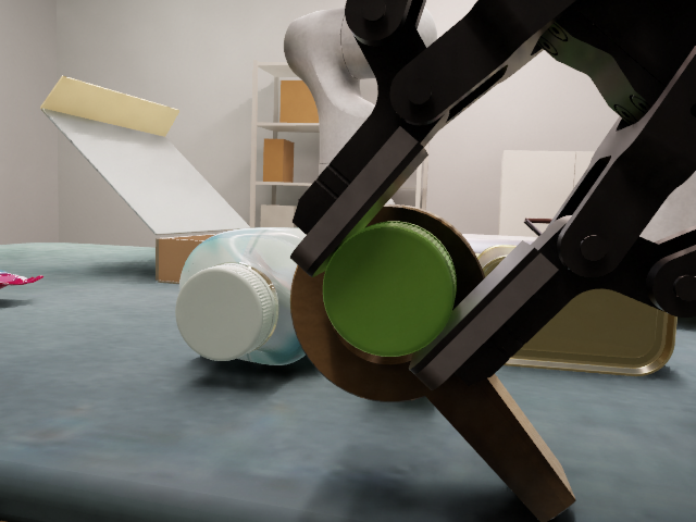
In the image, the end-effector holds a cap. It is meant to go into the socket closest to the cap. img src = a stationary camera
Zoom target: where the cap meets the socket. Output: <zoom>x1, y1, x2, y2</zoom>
<zoom>210, 120, 530, 440</zoom>
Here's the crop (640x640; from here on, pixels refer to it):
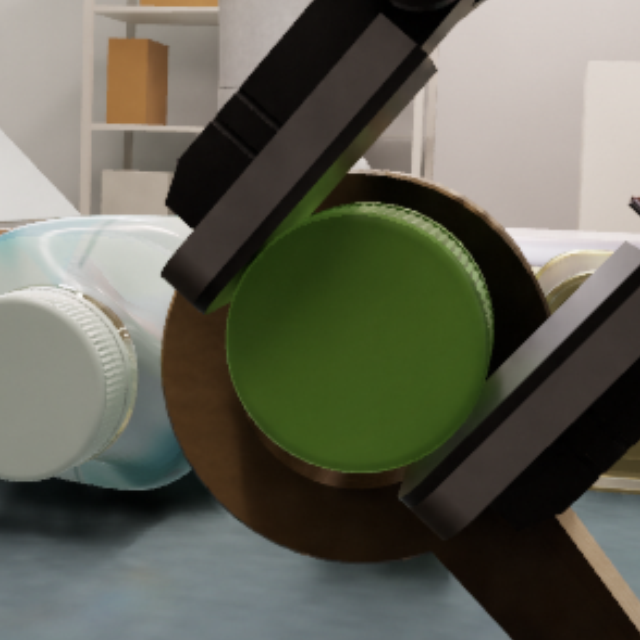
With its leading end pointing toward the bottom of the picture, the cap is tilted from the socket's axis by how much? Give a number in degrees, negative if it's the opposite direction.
-1
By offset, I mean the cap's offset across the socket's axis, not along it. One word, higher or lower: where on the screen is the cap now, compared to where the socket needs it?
higher
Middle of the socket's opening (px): (353, 370)
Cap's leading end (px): (368, 325)
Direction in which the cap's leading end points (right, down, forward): [0.17, -0.10, 0.98]
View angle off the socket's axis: 11°
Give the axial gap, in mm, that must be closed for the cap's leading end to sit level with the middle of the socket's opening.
Hard to tell from nearly end-on: probably 2 to 18 mm. A side view would help.
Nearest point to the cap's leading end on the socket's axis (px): (348, 377)
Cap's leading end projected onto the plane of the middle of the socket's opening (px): (372, 320)
